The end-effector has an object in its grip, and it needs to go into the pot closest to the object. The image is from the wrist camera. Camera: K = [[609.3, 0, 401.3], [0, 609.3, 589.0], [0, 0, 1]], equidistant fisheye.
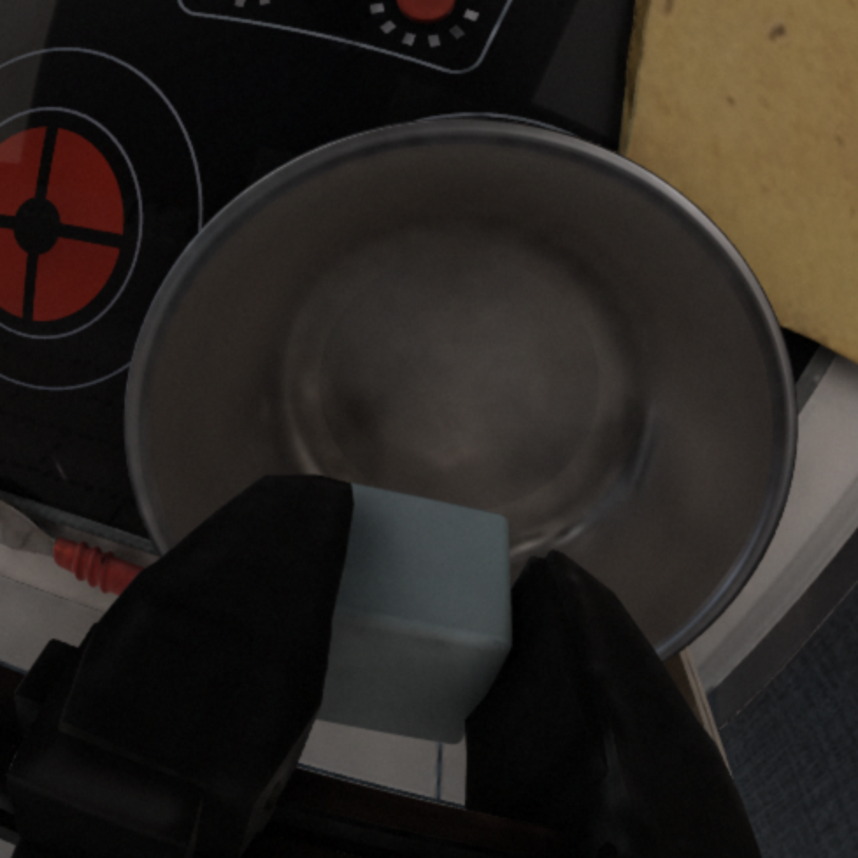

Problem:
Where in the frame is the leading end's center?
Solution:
(410,556)
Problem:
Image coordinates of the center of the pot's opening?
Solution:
(464,498)
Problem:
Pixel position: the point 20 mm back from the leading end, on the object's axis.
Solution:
(396,661)
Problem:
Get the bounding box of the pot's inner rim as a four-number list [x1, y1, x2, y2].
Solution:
[141, 143, 780, 713]
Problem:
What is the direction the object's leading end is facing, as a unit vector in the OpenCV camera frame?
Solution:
[0.10, -0.72, 0.69]
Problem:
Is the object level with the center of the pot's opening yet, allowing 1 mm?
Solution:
no
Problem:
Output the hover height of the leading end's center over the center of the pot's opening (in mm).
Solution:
13 mm
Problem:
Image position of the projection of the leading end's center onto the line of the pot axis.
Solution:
(465,543)
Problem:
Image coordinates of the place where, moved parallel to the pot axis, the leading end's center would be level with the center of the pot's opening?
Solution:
(414,511)
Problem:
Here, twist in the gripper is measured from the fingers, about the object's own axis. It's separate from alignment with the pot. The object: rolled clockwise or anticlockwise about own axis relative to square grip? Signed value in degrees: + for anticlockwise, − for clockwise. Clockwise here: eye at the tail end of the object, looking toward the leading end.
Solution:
+9.7
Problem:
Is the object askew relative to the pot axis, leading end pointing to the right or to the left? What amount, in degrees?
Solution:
right, 2.0 degrees
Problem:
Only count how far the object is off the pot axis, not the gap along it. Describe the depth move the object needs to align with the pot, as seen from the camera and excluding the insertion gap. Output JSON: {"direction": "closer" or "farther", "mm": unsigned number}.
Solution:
{"direction": "closer", "mm": 3}
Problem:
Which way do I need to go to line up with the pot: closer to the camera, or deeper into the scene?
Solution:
Closer to the camera.
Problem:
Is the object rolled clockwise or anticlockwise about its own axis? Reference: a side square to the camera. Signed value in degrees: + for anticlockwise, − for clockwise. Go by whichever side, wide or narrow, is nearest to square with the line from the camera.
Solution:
-5.2
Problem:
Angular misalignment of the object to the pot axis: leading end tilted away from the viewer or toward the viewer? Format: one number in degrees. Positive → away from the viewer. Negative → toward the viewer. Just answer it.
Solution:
-6.4
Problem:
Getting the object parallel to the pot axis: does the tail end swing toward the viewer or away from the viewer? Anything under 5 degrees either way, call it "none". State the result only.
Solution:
toward
